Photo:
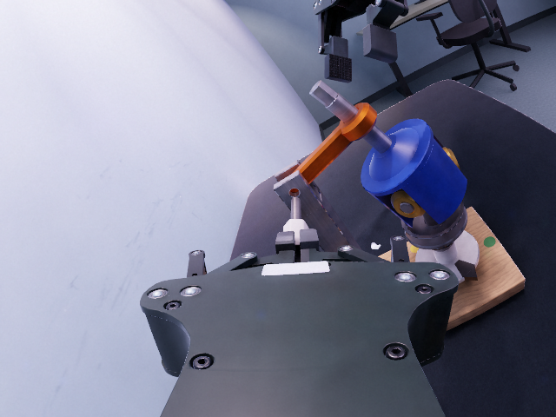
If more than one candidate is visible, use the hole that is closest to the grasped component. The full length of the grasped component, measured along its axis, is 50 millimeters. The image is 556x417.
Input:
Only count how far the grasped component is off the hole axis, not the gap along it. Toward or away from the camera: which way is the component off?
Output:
Away from the camera
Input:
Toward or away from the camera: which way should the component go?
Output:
Toward the camera
